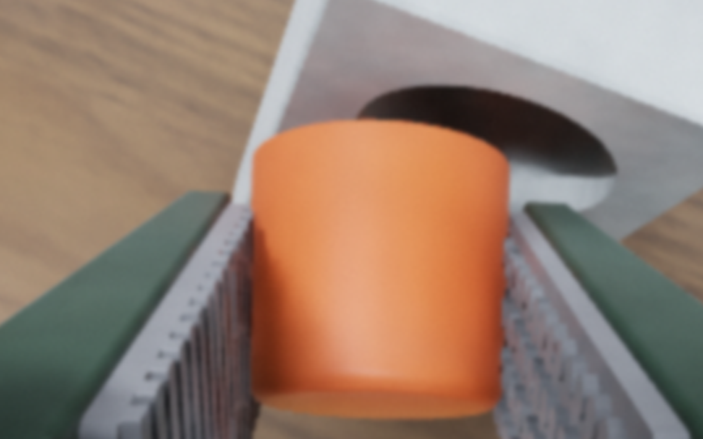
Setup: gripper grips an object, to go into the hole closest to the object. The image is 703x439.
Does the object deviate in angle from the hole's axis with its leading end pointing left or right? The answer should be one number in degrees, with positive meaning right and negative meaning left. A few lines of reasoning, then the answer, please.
Leading end at (381, 168)
20 mm back along its center line: (376, 356)
If it were straight, that would be at (340, 348)
The difference has a component of 36.3 px right
At about 9.45 px/mm, that's 36.3 / 9.45 = 3.8 mm
Its tail end leans asin(3.8 / 20) = 11° that way, so its leading end points left
Answer: -11
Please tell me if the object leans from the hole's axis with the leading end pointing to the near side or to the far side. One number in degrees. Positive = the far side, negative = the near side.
-5
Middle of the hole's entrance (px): (484, 158)
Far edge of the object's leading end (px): (376, 207)
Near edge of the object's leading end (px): (388, 119)
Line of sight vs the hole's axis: 65 degrees
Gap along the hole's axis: 3.0 mm
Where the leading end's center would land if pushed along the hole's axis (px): (387, 142)
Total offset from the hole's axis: 10.6 mm
